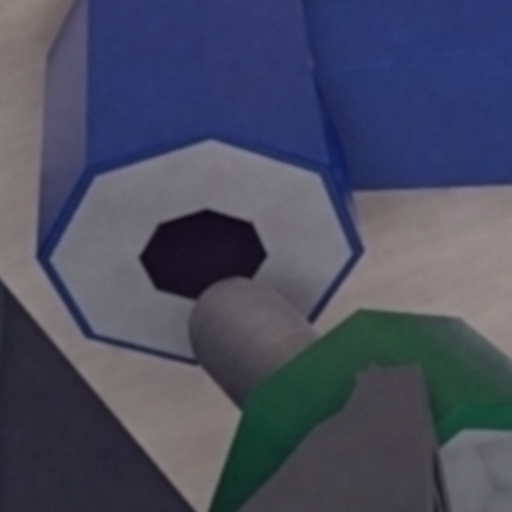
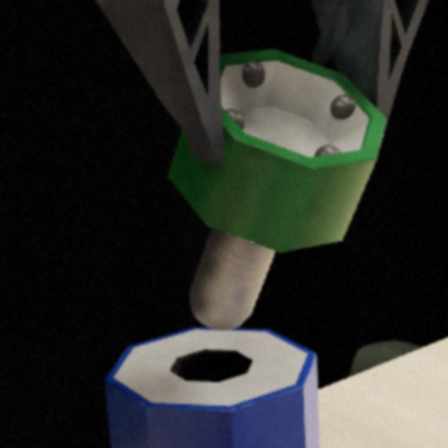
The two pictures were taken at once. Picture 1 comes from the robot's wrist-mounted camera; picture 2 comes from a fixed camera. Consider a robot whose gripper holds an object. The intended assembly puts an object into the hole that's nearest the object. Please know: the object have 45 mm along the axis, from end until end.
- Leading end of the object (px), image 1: [225, 315]
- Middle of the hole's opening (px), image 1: [203, 256]
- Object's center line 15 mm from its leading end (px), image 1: [291, 383]
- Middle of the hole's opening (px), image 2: [211, 365]
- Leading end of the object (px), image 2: [216, 312]
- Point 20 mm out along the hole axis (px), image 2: [204, 261]
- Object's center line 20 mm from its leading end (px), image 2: [248, 226]
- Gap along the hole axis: 10.8 mm
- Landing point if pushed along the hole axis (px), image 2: [220, 368]
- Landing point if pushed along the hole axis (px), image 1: [219, 248]

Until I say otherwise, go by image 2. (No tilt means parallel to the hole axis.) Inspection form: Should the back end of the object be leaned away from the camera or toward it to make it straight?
The back end should be leaned 21° away from the camera.

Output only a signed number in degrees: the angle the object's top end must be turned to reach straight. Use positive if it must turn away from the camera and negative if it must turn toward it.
21

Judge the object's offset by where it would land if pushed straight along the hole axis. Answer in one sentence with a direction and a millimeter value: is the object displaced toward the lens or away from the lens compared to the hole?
It is displaced 1.7 mm toward the lens.

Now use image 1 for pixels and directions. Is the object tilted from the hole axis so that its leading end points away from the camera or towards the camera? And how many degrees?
13 degrees away

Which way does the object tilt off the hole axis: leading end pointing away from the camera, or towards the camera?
Away
